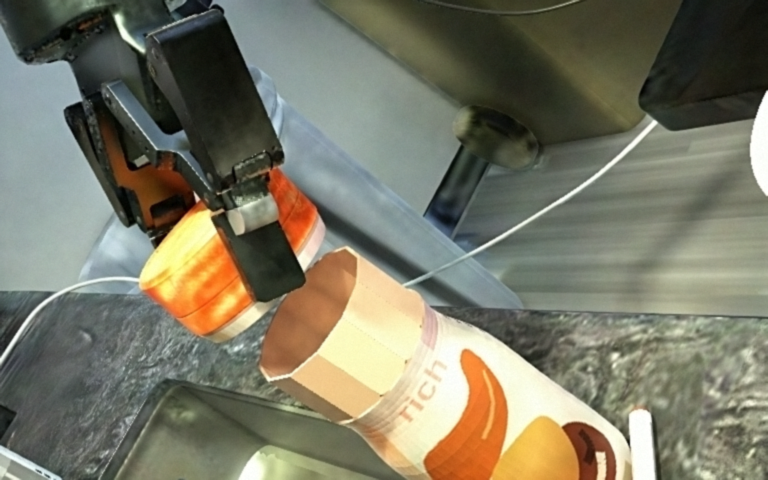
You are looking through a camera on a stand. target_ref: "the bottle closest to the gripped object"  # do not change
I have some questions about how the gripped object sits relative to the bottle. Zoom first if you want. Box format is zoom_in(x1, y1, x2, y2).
zoom_in(60, 120, 380, 440)
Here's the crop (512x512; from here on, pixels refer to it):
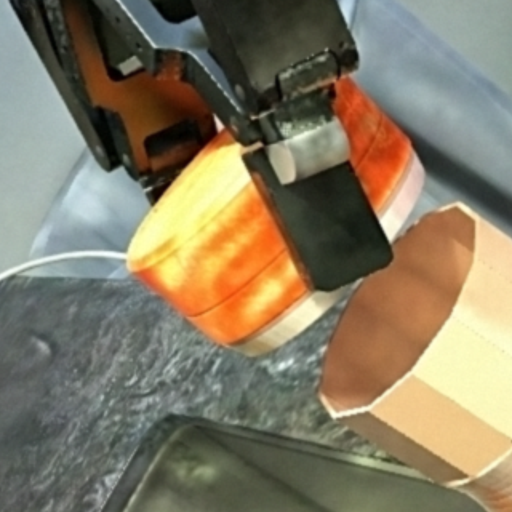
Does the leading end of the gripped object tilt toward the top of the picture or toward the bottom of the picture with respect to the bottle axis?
down
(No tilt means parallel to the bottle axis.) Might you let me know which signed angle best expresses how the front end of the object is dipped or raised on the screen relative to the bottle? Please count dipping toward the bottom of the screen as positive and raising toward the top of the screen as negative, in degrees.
+9°
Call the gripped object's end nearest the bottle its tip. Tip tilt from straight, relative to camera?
6° toward the camera.
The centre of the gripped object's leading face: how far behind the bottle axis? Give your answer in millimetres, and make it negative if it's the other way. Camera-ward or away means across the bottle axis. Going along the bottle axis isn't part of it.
6.5
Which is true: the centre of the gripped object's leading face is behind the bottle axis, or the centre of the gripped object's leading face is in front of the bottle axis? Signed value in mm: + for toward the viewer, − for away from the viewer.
-6.5
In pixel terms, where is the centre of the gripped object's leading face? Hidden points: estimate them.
[332, 258]
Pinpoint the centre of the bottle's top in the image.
[397, 307]
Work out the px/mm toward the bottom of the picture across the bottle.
3.9
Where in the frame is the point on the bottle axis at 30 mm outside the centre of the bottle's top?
[306, 245]
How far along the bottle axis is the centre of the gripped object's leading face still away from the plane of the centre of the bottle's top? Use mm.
19.9 mm
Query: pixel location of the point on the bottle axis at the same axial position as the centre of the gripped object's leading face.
[337, 266]
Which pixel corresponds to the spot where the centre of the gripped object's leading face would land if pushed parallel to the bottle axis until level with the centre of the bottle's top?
[392, 298]
